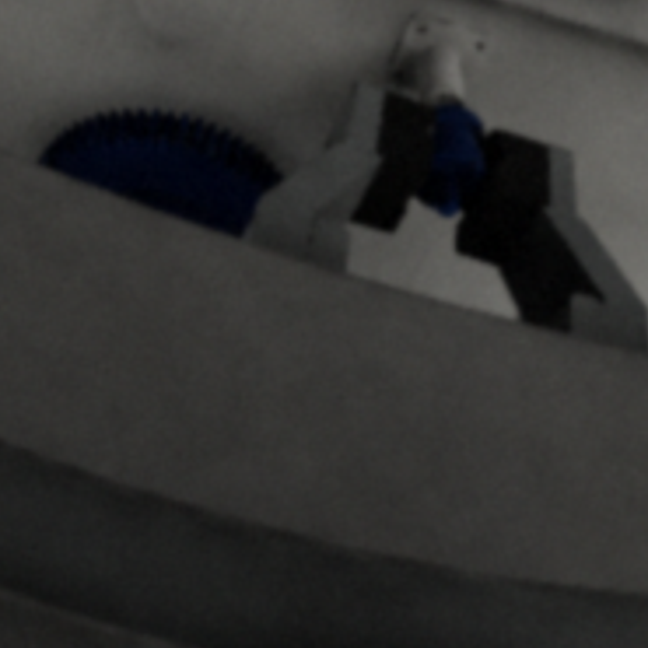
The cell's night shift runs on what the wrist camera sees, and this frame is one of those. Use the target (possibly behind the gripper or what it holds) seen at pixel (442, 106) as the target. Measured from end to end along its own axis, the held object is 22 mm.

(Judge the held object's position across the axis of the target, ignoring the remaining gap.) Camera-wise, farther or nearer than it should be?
Nearer
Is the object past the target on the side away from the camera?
No
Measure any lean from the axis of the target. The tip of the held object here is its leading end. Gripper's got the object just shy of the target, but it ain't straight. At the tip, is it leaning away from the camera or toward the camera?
Away
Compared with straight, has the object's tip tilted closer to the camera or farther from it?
Farther from the camera.
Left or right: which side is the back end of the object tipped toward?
Left
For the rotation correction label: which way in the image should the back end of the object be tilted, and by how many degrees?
Right, 3°
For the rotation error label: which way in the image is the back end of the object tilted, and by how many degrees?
Left, 3°
